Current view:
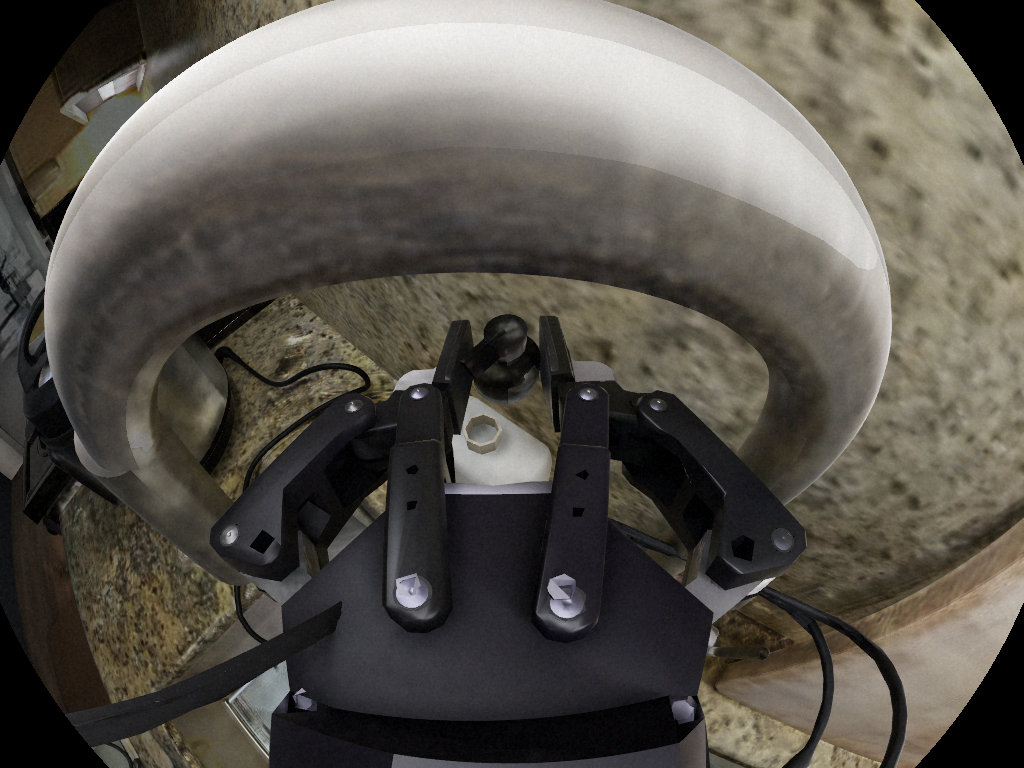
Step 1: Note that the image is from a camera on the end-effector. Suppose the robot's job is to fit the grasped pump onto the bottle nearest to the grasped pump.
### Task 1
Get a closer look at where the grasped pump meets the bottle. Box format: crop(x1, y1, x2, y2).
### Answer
crop(380, 270, 630, 520)
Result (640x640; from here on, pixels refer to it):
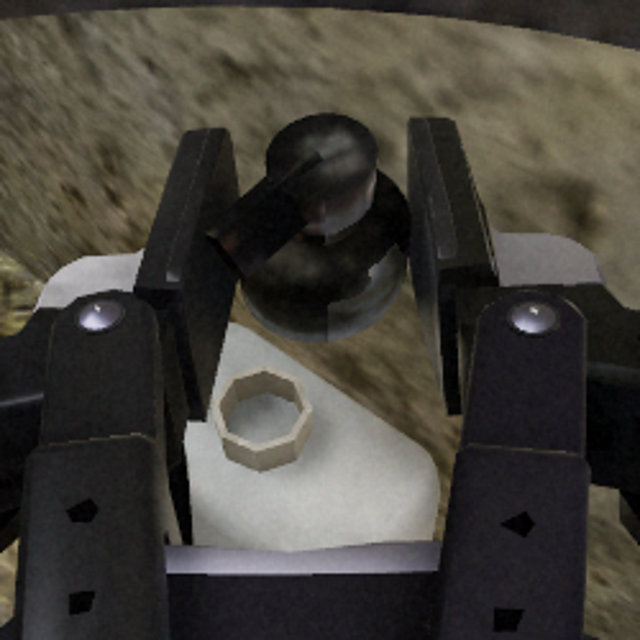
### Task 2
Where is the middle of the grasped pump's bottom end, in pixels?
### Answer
(323, 271)
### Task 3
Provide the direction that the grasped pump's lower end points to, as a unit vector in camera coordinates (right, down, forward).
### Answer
[0.00, 0.46, 0.89]
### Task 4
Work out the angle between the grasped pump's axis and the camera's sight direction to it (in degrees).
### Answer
29
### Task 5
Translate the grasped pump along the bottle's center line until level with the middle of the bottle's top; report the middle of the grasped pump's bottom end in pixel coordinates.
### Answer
(328, 434)
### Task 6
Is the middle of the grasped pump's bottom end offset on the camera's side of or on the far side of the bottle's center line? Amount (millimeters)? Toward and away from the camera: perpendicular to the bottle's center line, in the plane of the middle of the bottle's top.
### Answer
7.5 mm to the camera's side
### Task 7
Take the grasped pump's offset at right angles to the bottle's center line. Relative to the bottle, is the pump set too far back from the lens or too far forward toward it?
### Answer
Too far forward toward the lens, 7.5 mm.
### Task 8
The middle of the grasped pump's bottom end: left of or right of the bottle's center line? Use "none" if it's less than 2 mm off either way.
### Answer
right
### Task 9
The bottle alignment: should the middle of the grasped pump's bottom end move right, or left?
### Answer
left
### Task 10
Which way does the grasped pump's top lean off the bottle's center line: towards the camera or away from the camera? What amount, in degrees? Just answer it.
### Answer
10 deg towards
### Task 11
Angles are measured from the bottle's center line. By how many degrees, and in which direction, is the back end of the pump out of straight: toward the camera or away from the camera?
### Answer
10°, toward the camera
